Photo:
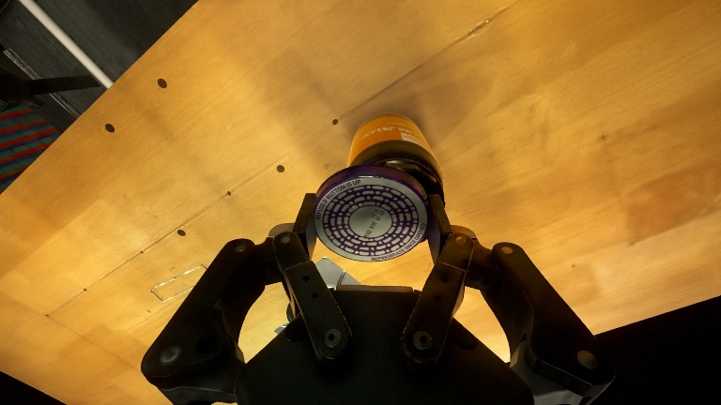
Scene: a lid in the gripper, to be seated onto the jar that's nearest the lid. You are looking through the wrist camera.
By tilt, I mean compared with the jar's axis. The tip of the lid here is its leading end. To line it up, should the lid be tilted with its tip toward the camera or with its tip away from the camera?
Tilt it 10° with its tip away from the camera.
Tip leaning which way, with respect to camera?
Toward the camera.
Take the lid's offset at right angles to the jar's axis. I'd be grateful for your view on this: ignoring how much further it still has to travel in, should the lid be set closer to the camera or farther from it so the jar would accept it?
farther
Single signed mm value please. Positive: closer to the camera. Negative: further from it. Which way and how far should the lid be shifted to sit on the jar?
-6.7
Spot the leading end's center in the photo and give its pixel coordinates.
[370, 213]
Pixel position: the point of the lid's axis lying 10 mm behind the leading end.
[370, 224]
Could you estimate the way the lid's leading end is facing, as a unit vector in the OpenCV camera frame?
[0.02, -0.62, 0.79]
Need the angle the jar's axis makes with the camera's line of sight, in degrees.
31
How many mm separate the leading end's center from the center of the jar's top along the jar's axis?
11.3 mm
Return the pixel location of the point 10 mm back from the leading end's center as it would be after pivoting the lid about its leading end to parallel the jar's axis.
[370, 222]
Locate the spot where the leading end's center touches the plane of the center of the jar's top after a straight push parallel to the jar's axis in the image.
[370, 203]
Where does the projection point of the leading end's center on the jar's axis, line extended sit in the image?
[398, 221]
